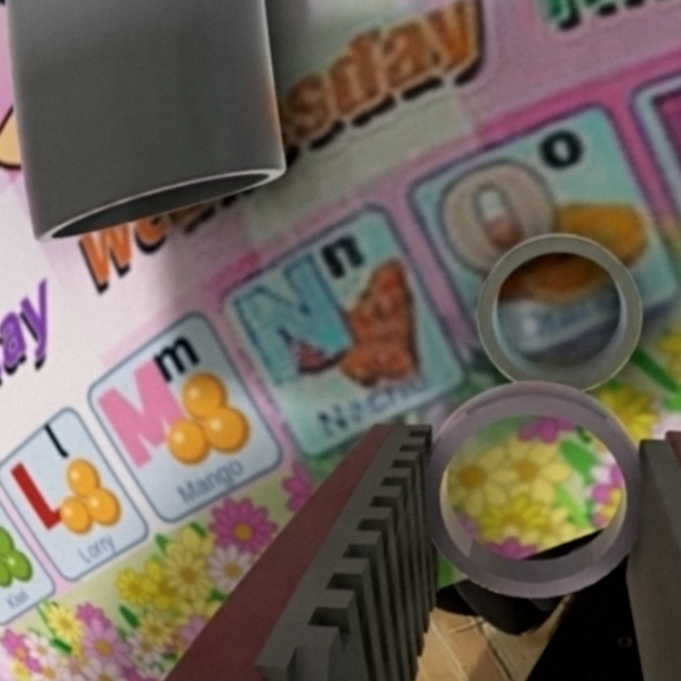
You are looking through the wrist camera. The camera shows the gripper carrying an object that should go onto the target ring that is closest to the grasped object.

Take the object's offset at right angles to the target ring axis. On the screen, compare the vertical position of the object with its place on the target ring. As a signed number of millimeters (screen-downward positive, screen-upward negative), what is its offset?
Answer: +12.9 mm
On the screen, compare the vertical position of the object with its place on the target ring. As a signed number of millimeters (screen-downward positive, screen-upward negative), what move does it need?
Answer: -12.9 mm
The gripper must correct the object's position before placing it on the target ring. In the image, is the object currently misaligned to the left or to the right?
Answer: To the left
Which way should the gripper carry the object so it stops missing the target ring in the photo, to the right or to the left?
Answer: It should carry it to the right.
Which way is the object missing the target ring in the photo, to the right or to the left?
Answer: It's missing it to the left.
